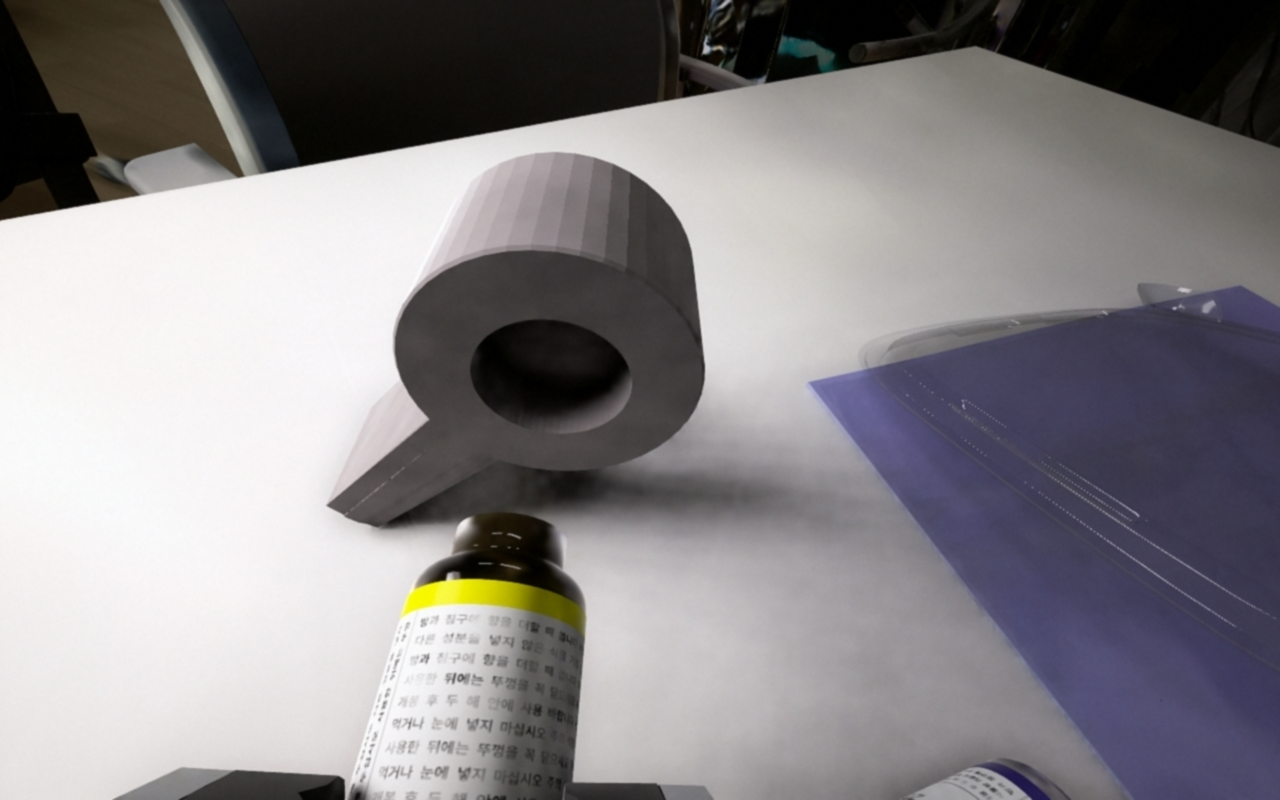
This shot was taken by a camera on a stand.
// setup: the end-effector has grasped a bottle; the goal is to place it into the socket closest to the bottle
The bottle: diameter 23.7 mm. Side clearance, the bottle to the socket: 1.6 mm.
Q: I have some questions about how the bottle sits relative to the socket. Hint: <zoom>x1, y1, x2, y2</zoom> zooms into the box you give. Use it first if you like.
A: <zoom>160, 120, 840, 800</zoom>
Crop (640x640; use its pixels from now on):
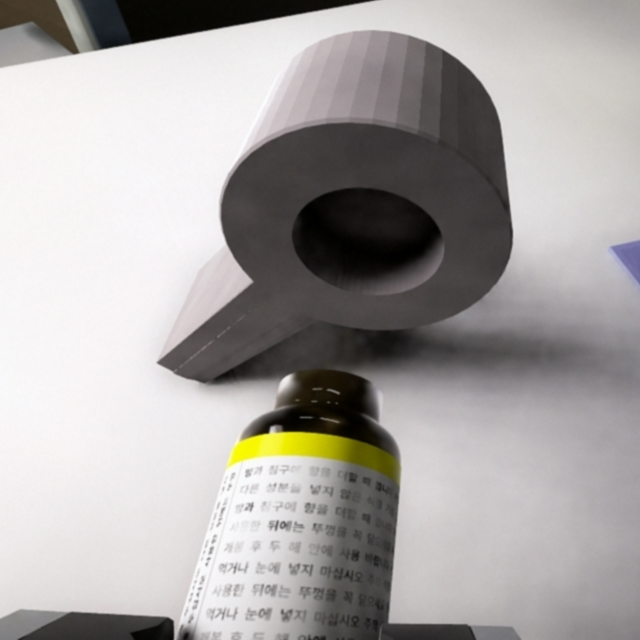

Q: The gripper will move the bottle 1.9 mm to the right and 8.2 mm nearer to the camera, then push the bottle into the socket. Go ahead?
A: No. Swing the bottle's tail end 3° nearer to the camera, pivoting on its leading end. Then make that move, and push it straight in.

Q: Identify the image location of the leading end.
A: [331, 394]

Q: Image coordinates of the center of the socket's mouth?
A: [368, 247]

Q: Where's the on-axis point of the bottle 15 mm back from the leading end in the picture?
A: [312, 495]

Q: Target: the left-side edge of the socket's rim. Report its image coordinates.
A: [291, 233]

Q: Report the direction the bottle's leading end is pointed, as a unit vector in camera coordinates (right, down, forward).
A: [0.03, -0.76, 0.65]

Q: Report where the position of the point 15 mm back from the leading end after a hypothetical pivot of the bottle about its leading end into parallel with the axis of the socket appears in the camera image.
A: [313, 493]

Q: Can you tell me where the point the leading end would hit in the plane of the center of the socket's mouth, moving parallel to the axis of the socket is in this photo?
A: [353, 275]
